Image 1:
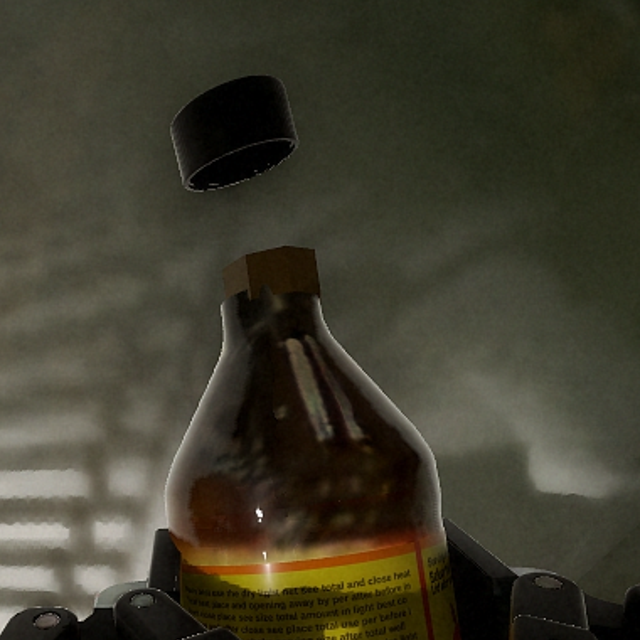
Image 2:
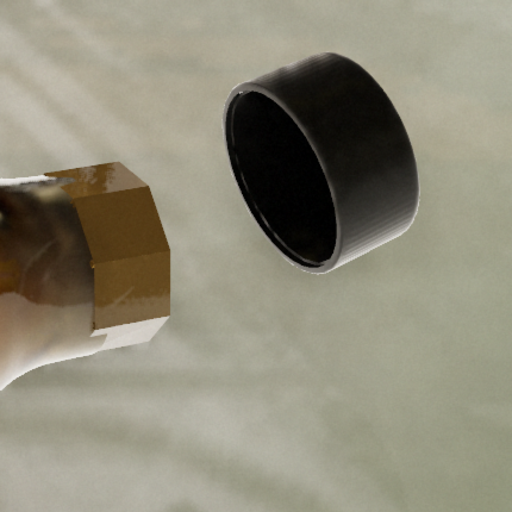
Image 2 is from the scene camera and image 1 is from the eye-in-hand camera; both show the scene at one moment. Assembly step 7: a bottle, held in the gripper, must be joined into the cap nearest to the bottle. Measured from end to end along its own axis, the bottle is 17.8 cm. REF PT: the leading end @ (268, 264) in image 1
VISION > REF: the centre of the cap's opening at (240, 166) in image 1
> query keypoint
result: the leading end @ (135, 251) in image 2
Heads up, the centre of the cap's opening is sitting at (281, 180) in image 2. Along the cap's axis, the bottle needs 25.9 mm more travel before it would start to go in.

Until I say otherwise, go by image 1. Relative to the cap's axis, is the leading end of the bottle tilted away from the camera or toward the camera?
away
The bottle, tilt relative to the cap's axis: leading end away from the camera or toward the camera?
away
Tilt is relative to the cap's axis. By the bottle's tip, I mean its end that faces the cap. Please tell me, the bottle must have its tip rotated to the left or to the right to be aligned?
To the left.
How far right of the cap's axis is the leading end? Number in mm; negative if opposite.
+0.7
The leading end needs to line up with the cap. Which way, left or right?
left
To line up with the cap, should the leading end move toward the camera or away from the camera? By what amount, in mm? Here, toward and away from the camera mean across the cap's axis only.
toward, 0.4 mm
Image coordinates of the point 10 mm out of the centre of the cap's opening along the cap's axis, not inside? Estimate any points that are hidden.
(250, 205)
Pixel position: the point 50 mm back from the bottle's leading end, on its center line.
(295, 450)
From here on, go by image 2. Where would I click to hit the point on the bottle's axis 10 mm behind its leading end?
(69, 262)
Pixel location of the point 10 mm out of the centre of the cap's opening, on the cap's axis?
(225, 205)
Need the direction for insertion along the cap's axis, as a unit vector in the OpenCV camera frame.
[0.77, -0.40, 0.50]
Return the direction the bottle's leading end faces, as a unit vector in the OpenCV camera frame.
[0.83, -0.17, 0.53]
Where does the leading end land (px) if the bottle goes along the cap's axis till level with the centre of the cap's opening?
(285, 184)
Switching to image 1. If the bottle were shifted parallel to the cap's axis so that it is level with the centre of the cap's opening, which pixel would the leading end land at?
(243, 165)
